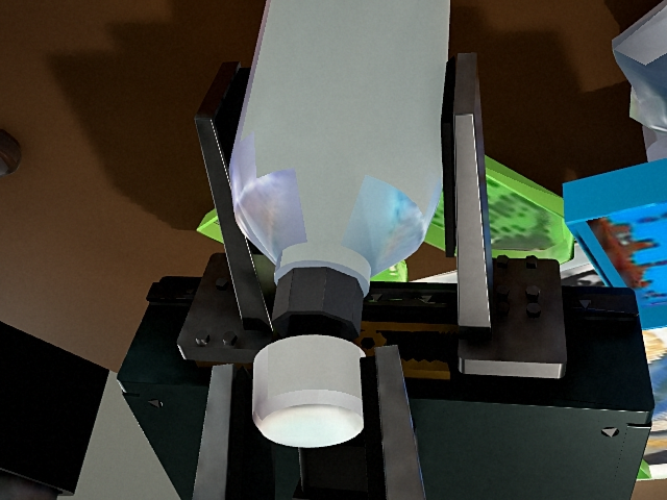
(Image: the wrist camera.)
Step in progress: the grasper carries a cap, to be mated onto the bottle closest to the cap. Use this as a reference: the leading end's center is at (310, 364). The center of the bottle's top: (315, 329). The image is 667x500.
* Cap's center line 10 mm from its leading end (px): (311, 411)
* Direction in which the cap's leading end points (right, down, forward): [-0.04, -0.79, 0.61]
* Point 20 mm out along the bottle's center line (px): (300, 431)
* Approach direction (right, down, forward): [0.11, -0.85, 0.51]
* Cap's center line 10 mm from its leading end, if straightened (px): (303, 414)
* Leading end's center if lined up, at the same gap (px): (311, 354)
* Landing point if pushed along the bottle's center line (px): (313, 339)
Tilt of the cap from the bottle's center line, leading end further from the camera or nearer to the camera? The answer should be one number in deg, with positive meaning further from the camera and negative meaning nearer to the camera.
8
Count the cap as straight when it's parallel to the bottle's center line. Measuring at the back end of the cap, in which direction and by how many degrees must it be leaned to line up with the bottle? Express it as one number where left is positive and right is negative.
+8°
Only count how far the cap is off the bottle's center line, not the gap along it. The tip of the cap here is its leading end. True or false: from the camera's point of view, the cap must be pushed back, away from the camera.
False
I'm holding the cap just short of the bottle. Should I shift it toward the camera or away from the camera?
I should shift it toward the camera.
